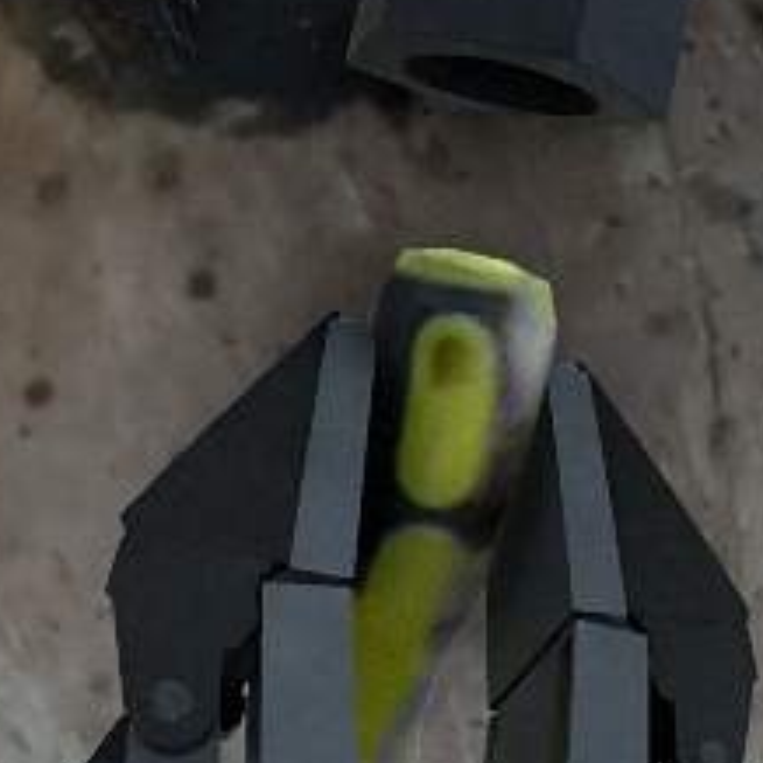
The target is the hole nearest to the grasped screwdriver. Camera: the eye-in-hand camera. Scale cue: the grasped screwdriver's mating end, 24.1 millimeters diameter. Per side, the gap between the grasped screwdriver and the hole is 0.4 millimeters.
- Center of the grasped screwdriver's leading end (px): (478, 255)
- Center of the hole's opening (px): (500, 87)
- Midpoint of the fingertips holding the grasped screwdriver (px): (435, 421)
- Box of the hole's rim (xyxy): [399, 53, 601, 116]
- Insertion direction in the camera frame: [0.20, -0.94, -0.27]
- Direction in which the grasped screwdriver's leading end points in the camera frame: [0.20, -0.94, -0.29]
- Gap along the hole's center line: 21 mm
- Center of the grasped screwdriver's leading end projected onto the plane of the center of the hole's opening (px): (512, 96)
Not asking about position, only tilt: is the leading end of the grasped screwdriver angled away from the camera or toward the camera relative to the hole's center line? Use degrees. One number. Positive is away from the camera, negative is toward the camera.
-1
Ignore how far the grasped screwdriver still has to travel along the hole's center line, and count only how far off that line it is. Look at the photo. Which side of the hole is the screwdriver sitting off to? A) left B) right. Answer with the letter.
B
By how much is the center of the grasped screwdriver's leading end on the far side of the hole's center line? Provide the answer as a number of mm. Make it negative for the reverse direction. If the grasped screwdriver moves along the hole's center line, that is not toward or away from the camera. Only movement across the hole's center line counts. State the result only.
4
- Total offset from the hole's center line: 4 mm
